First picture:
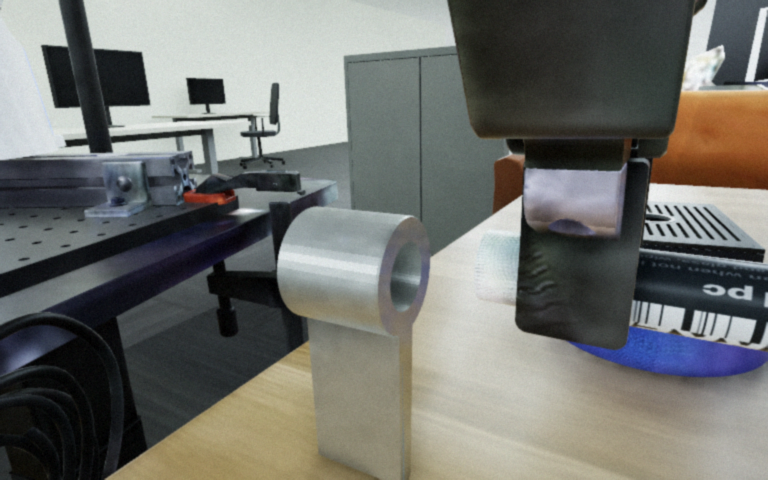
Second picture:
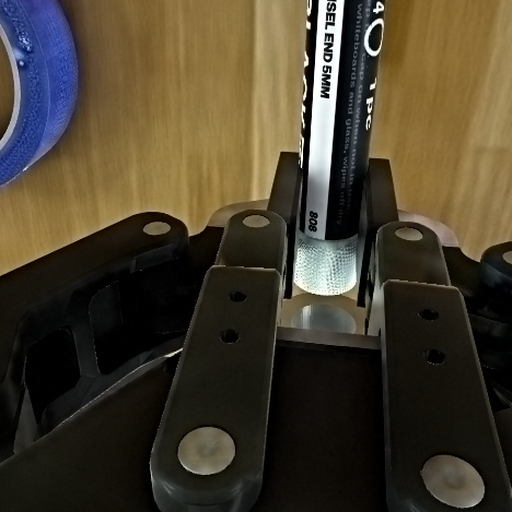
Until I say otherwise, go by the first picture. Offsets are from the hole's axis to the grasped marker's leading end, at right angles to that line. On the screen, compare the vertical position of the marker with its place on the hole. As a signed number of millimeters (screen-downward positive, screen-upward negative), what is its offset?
-6 mm
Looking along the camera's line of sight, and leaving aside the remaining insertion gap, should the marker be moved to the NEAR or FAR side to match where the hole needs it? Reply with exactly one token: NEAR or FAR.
FAR
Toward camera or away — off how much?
2 mm toward the camera.
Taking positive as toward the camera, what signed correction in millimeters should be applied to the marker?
-2 mm
